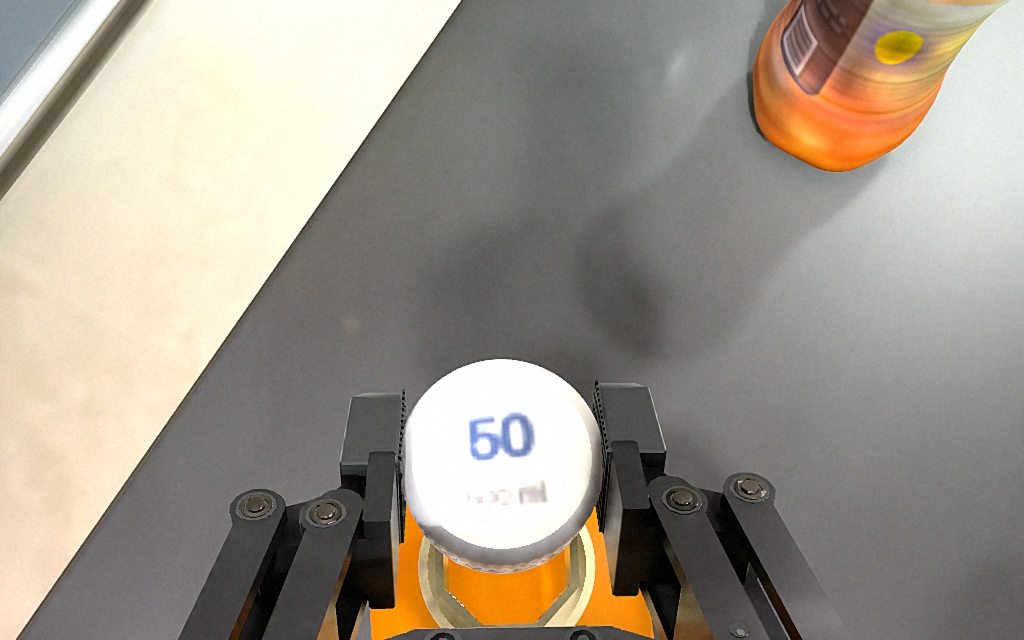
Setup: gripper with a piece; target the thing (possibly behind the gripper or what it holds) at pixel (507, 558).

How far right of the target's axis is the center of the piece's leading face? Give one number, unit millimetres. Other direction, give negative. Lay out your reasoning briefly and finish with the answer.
Bottom at (500, 476), target at (507, 558)
Gap along the axis ≈ 5.6 mm
Pushed straight on, it lands at (500, 481)
Its miss has a component of 6.2 px left
Scale that way ≈ 5.73 px/mm
Offset = 6.2 / 5.73 = 1.1 mm
=> -1.1

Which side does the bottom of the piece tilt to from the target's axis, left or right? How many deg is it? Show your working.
Bottom at (500, 476)
20 mm back along its center line: (501, 457)
If it were straight, that would be at (500, 458)
The difference has a component of 1.7 px right
At about 6.52 px/mm, that's 1.7 / 6.52 = 0.3 mm
Its tail end leans asin(0.3 / 20) = 1° that way, so its bottom points left
=> 1 deg left

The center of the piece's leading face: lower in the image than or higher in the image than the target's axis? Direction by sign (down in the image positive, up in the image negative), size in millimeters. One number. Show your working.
Bottom at (500, 476), target at (507, 558)
Gap along the axis ≈ 5.6 mm
Pushed straight on, it lands at (500, 481)
Its miss has a component of 77.0 px up in the image
Scale that way ≈ 5.8 px/mm
Offset = 77.0 / 5.8 = 13.3 mm
=> -13.3
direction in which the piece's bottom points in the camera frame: [-0.02, 0.29, 0.96]
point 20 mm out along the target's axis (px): (507, 549)
